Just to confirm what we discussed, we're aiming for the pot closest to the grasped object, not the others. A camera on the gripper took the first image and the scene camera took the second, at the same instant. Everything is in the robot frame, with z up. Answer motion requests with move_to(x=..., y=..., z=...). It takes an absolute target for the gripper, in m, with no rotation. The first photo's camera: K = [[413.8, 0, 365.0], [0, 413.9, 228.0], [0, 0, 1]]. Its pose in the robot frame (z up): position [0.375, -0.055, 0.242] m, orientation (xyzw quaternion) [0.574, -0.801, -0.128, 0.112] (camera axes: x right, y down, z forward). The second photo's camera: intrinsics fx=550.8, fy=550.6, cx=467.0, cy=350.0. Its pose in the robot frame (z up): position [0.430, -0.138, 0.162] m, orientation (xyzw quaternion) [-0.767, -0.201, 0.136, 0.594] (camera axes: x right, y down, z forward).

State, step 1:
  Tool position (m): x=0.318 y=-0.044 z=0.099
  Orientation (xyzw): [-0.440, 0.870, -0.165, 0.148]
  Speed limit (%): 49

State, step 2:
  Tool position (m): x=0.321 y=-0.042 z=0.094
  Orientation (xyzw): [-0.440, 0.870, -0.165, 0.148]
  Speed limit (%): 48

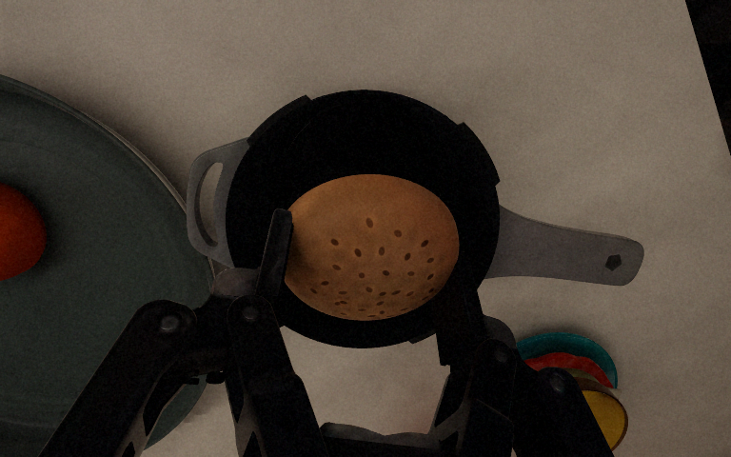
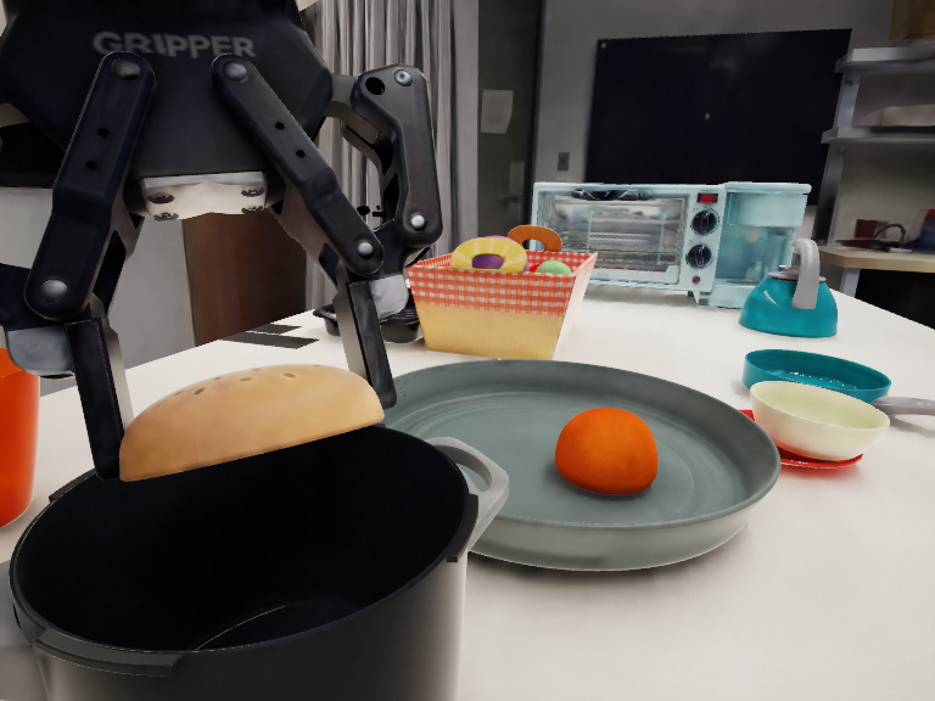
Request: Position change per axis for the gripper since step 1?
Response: x=0.003 y=0.002 z=-0.005
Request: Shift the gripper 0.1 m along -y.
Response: move_to(x=0.321, y=-0.142, z=0.094)
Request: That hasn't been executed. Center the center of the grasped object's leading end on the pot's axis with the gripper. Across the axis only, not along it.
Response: move_to(x=0.320, y=-0.041, z=0.094)
